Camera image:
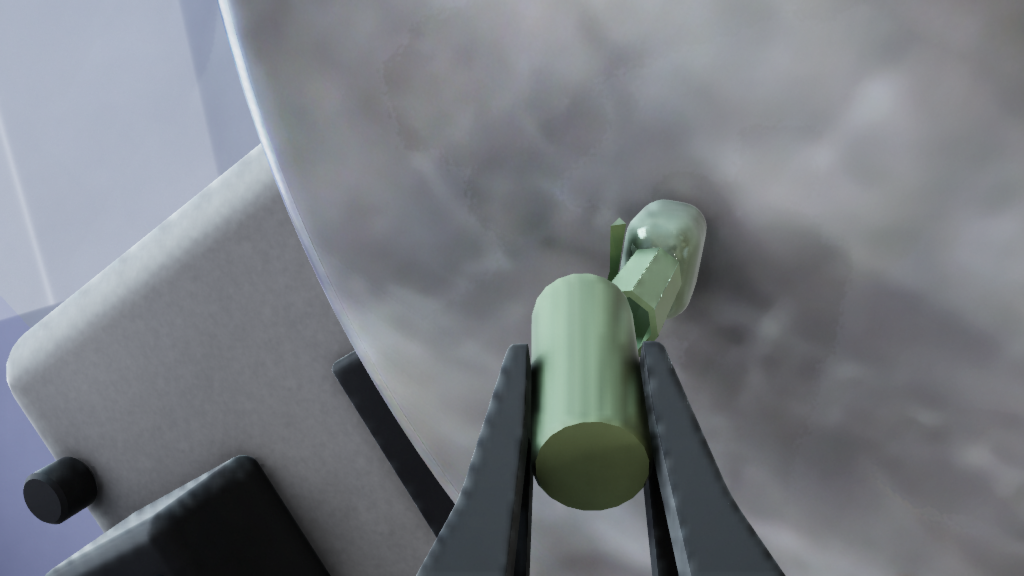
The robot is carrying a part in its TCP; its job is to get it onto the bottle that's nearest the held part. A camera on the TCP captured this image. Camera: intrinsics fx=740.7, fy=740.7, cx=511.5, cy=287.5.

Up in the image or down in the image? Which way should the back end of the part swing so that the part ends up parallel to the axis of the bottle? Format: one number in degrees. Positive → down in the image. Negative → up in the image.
-10
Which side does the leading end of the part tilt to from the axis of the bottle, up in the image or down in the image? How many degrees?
up, 10°
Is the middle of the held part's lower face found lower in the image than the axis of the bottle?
no
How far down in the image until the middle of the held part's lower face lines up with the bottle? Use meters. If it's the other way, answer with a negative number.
+0.0034
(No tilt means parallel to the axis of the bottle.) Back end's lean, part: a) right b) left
a
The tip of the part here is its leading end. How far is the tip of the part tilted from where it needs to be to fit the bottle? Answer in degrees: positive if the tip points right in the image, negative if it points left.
-15°
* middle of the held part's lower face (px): [581, 317]
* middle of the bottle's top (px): [621, 325]
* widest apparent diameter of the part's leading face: 99 px
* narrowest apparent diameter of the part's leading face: 86 px
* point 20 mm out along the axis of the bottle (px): [602, 357]
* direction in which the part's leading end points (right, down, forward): [0.05, -0.45, 0.89]
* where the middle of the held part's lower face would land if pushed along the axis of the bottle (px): [589, 307]
